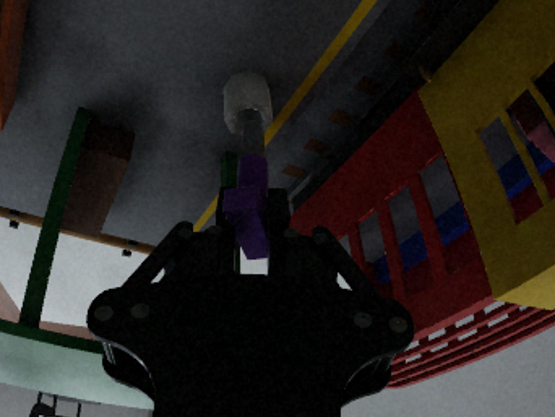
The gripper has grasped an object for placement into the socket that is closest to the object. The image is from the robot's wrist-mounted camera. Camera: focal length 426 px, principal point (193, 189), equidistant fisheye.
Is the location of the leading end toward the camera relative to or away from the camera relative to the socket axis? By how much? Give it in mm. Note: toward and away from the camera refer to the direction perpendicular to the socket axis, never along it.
toward, 5.2 mm

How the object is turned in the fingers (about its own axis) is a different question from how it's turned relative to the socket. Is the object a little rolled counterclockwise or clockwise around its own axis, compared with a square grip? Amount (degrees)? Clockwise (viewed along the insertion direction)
Unclear from this view: probably between 6° clockwise and 25° counterclockwise. A closer look or another angle would help.

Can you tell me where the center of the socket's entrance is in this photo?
(248, 120)

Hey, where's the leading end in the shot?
(253, 124)

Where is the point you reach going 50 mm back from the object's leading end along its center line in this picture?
(252, 214)

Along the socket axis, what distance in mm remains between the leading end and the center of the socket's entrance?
8.1 mm

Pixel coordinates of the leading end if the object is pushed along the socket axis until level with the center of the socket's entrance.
(253, 112)

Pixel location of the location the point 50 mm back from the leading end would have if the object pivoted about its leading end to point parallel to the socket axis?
(260, 215)
